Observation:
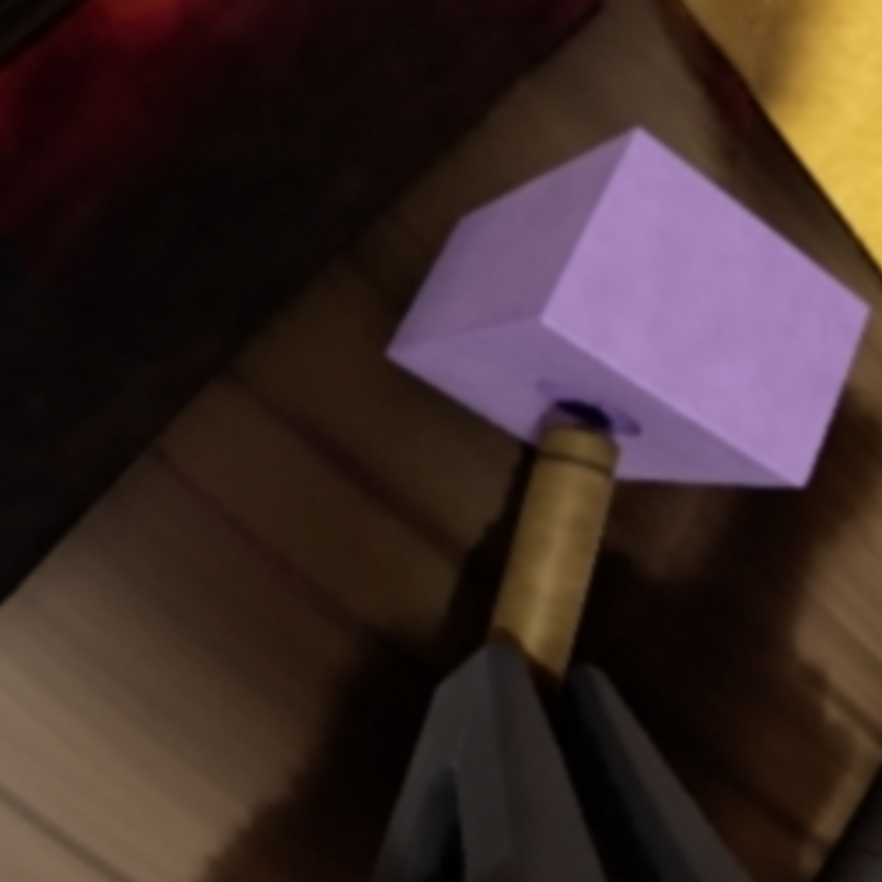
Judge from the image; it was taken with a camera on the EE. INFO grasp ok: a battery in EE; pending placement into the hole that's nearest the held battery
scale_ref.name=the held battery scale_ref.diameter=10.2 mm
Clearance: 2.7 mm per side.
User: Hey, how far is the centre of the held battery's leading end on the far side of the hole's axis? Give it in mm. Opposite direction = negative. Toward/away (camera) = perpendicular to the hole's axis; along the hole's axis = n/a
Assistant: -5.0

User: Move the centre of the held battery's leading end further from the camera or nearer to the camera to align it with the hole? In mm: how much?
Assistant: 5.0 mm further

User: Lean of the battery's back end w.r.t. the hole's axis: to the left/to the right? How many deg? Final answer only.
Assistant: 10° right

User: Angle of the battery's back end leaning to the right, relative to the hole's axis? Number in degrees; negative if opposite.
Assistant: 10

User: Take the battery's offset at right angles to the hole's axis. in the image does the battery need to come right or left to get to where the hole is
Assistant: left
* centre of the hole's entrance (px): [588, 408]
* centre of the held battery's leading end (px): [585, 428]
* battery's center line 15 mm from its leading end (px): [555, 540]
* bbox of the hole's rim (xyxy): [536, 379, 642, 436]
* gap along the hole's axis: 3.8 mm
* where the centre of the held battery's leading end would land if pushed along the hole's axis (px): [597, 402]
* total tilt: 10°
